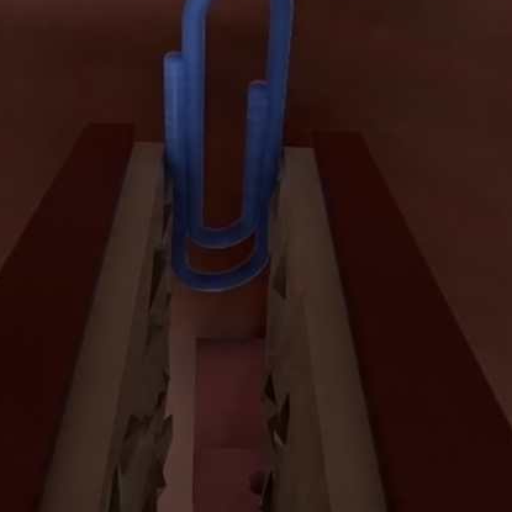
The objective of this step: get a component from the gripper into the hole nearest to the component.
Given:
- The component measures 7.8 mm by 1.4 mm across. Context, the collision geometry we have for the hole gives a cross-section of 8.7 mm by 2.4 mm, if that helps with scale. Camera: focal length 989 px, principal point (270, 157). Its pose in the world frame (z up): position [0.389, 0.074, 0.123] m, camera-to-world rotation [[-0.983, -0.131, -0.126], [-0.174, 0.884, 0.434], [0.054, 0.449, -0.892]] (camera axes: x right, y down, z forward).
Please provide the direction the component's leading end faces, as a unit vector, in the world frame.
[-0.13, 0.95, -0.28]
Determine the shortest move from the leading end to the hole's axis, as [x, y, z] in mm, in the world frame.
[-8.2, -0.3, 1.6]
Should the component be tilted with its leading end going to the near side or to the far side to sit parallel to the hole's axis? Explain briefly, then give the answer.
If it were straight, the component would be seen about 35° from end-on
It's seen about 40° from end-on
Its back end leans 40 - 35 = 5° to the far side, so its leading end points to the near side
Answer: Far side
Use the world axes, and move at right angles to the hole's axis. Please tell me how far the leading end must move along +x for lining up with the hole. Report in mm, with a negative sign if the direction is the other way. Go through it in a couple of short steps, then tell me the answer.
Move right ≈ 8.3 mm, along [-0.99, -0.07, 0.13]
Move to the far side ≈ -0.6 mm, along [-0.10, -0.36, -0.93]
x: 8.3 × -0.99 + -0.6 × -0.1 = -8.2 mm
Answer: -8.2
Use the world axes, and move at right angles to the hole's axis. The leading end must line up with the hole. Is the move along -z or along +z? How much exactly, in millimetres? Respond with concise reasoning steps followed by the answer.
Move right ≈ 8.3 mm, along [-0.99, -0.07, 0.13]
Move to the far side ≈ -0.6 mm, along [-0.10, -0.36, -0.93]
z: 8.3 × 0.13 + -0.6 × -0.93 = 1.6 mm
Answer: +z, 1.6 mm
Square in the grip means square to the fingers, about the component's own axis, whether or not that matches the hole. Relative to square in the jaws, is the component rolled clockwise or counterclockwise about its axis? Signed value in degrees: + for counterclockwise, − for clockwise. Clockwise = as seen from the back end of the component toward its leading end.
14
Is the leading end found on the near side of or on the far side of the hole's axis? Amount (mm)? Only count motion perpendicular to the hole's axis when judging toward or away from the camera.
Far side, 0.6 mm
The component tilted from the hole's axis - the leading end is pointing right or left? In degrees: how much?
Right, 1 deg
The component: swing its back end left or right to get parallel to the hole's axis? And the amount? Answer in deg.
Right, 1 deg
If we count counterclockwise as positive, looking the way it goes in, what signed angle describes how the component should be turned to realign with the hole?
-13°
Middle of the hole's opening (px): (293, 482)
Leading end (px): (219, 287)
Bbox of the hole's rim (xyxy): [248, 471, 338, 494]
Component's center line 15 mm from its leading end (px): (224, 139)
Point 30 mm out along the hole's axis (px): (329, 306)
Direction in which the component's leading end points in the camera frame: [-0.06, 0.73, 0.68]
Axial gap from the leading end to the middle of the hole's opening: 29.7 mm
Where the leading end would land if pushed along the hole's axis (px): (208, 465)
